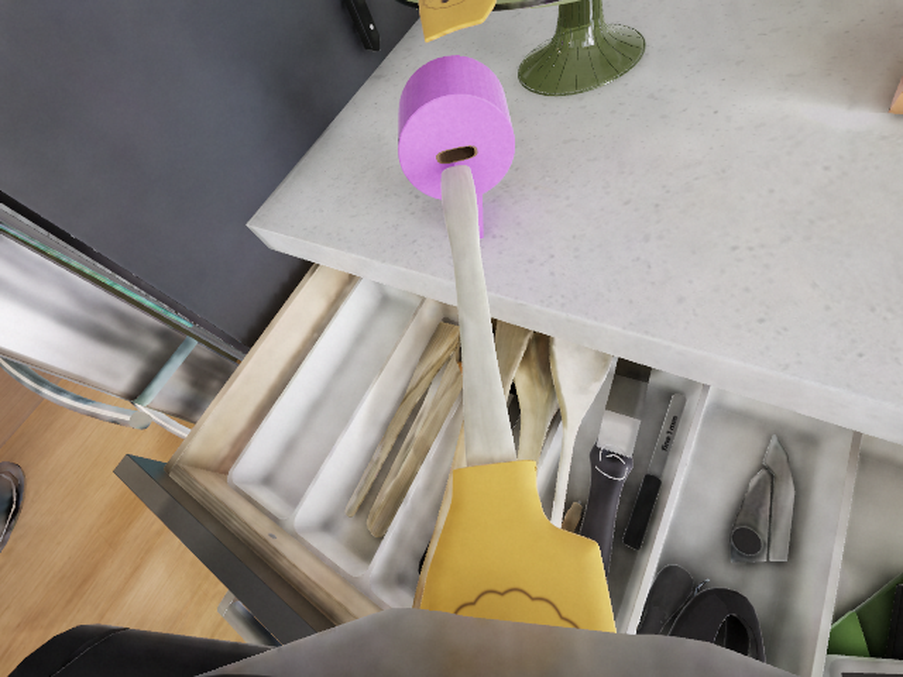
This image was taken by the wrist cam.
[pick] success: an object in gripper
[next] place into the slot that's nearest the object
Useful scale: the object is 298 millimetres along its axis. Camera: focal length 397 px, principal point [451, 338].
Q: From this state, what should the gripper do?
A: Tilt the object's tail end 3 deg to the far side, pivoting on its leading end. Move the object 1.8 mm right and 2.8 mm to the near side. Then slide it straight in.
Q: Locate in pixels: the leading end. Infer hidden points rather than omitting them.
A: [455, 168]
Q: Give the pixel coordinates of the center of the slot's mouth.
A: [456, 154]
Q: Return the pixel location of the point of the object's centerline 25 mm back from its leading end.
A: [458, 193]
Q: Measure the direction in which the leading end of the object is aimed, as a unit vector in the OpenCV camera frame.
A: [-0.06, -0.83, 0.55]
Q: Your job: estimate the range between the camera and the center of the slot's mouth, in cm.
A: 27.4 cm
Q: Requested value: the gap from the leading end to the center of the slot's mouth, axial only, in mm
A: 9.1
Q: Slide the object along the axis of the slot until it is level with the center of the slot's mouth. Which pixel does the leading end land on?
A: [454, 159]
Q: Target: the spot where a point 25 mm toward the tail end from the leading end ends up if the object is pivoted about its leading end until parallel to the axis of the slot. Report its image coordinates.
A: [458, 195]
